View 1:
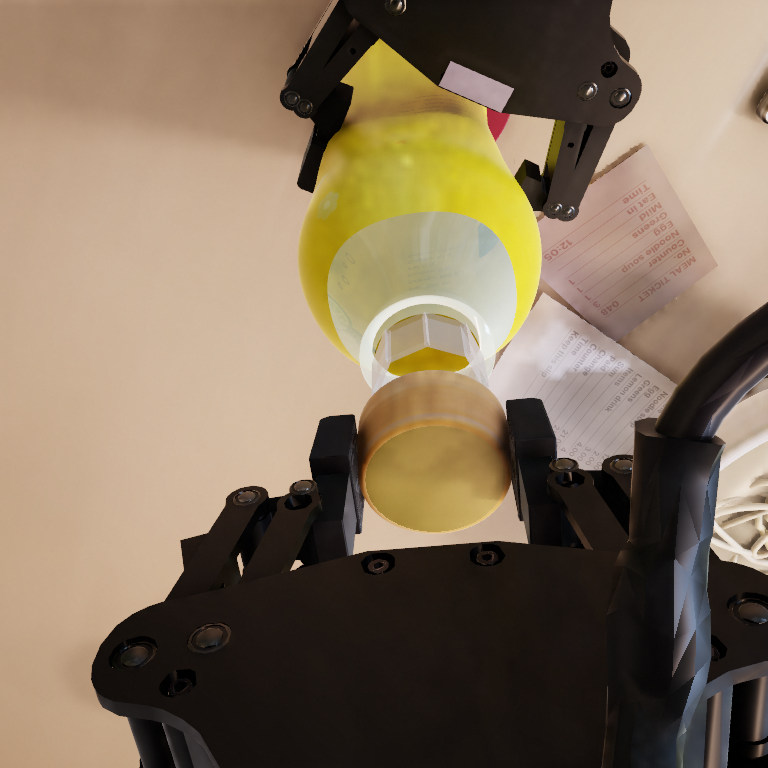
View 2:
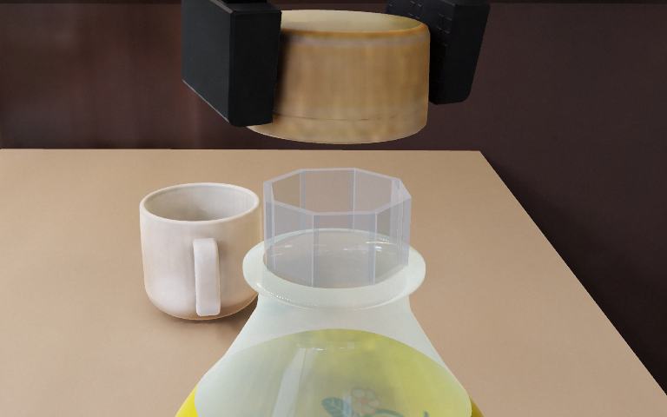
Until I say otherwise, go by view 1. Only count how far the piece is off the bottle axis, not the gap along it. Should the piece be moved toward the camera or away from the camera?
toward the camera
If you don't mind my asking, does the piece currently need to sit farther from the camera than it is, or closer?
closer
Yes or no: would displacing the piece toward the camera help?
Yes
